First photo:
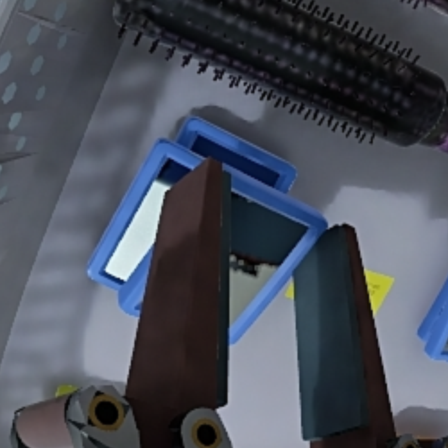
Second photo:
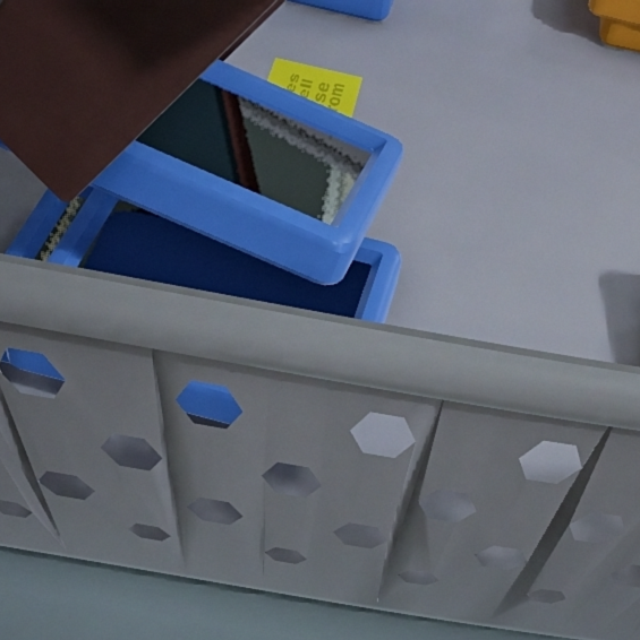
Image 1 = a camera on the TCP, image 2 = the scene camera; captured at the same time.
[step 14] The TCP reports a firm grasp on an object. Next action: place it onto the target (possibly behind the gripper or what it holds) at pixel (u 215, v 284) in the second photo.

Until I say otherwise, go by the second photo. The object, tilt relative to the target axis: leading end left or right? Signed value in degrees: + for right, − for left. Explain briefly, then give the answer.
Leading end at [207, 160]
10 mm back along its center line: [223, 100]
If it were straight, that would be at [208, 103]
The difference has a component of 15.3 px right
At about 7.05 px/mm, that's 15.3 / 7.05 = 2.2 mm
Its tail end leans asin(2.2 / 10) = 13° that way, so its leading end points left
So: -13
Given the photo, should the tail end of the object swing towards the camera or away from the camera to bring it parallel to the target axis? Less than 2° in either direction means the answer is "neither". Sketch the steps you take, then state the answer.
If it were straight, the object would be seen about 53° from end-on
It's seen about 63° from end-on
Its tail end leans 63 - 53 = 10° away from the camera, so its leading end points towards the camera
So: towards
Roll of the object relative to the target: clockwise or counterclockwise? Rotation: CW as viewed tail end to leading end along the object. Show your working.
Across its leading end, its midline runs from [43, 89] to [368, 230]
Matched to the target, that would run from [41, 91] to [369, 228]
So it's rolled about 2° clockwise
So: clockwise
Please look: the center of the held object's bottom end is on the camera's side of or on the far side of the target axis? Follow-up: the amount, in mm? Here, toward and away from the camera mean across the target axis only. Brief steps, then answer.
The second photo: leading end at [207, 160], target at [215, 284]
The first photo: leading end at [220, 256], target at [178, 238]
Let g be the gap along the axis, d the offset away from the second photo's camera, and s the offset to the right in the second photo
s ≈ -1.7 mm
In the second photo it looks 18.4 mm out along the axis: 0.73 g + 0.68 d = 18.4
In the first photo it looks 10.4 mm across the axis (right is positive): 0.91 d - 0.42 s = 10.4
Solving: g = 15.3 mm, d = 10.6 mm
So: far side, 10.6 mm
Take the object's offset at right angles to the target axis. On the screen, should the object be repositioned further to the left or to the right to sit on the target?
It should be repositioned further to the right.
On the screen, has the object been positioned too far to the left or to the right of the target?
It has been positioned too far to the left.
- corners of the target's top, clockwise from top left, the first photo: [162, 136], [275, 196], [194, 327], [82, 275]
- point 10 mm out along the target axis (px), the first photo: [181, 249]
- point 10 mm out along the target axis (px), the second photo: [216, 235]
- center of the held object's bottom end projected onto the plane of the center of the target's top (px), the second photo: [205, 239]
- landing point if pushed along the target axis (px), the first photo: [212, 238]
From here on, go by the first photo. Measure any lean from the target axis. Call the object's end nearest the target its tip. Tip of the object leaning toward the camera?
Yes
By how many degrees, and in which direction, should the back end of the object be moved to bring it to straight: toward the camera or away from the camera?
15°, toward the camera
